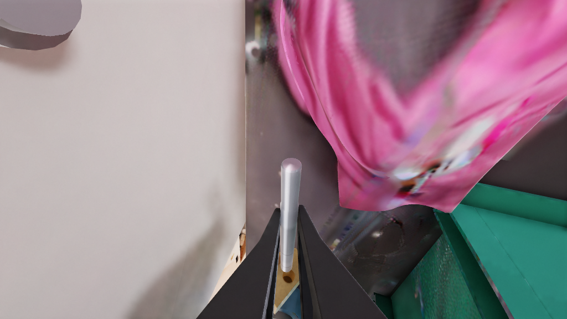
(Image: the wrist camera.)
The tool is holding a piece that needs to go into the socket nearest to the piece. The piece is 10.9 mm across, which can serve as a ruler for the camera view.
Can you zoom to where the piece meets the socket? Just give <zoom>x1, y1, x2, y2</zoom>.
<zoom>260, 210, 360, 310</zoom>
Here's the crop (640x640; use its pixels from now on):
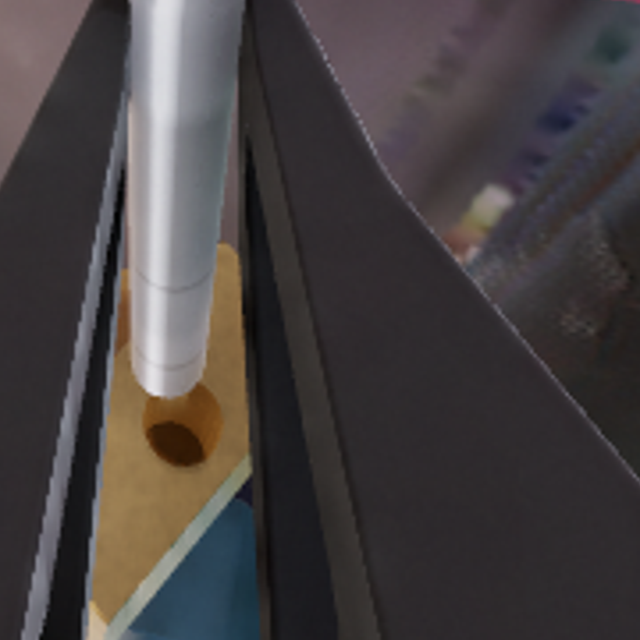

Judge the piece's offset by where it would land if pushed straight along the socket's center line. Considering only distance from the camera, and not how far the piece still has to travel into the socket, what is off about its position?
It is too far from the camera

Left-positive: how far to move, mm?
-4.7 mm

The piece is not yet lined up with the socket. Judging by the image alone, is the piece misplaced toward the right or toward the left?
Toward the left

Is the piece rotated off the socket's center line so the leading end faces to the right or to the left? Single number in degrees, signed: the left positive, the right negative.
-4

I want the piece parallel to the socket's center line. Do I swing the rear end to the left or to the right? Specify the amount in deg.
4° right

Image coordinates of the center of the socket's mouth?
(182, 421)

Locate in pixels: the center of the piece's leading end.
(168, 358)

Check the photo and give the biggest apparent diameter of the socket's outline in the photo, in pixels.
89

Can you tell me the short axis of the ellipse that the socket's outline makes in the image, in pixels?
79

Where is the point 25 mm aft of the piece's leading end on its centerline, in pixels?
(171, 294)

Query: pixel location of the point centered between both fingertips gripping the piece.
(185, 20)

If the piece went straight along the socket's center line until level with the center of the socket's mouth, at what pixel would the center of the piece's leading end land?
(159, 391)

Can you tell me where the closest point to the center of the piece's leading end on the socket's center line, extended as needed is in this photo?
(193, 389)
